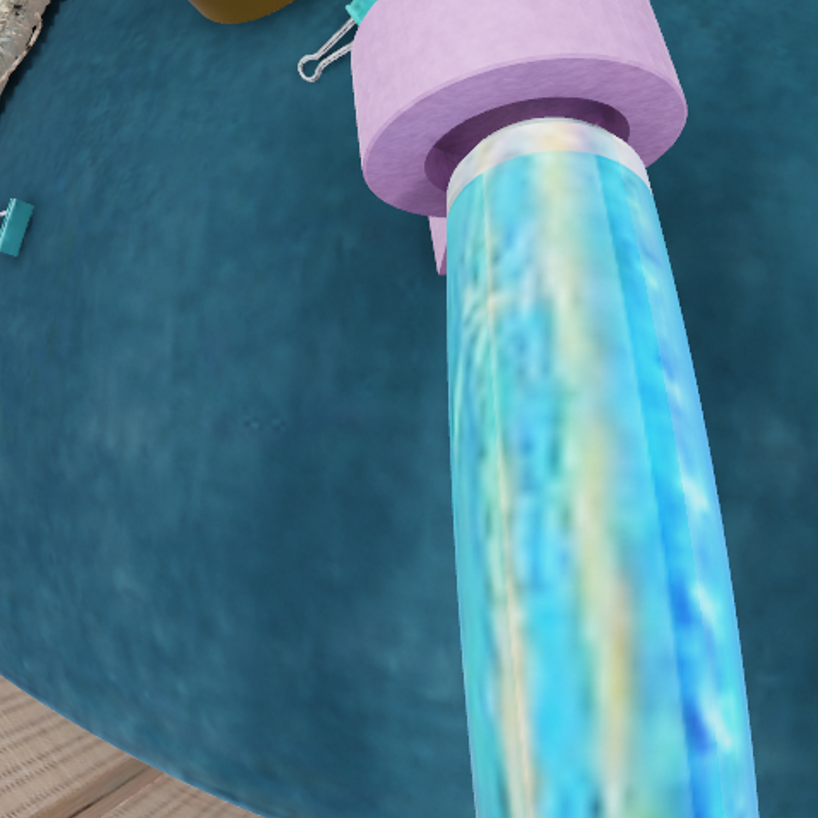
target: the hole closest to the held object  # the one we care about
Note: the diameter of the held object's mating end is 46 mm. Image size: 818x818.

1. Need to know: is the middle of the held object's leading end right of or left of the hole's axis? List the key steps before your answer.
Leading end at [546, 181], hole at [528, 154]
Gap along the axis ≈ 9.3 mm
Pushed straight in, it lands at [538, 147]
Its miss has a component of 11.2 px right
Scale that way ≈ 4.18 px/mm
Offset = 11.2 / 4.18 = 2.7 mm
Answer: Right
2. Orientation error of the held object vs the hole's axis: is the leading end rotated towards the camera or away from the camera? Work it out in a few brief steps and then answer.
If it were straight, the held object would be seen about 66° from end-on
It's seen about 47° from end-on
Its rear end leans 66 - 47 = 19° towards the camera, so its leading end points away from the camera
Answer: Away
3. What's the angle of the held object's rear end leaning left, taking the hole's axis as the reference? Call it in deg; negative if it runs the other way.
4
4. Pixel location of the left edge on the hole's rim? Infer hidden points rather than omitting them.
[427, 178]
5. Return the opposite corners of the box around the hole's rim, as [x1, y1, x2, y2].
[424, 96, 629, 198]
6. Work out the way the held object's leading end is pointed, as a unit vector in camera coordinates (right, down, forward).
[-0.09, -0.89, 0.45]
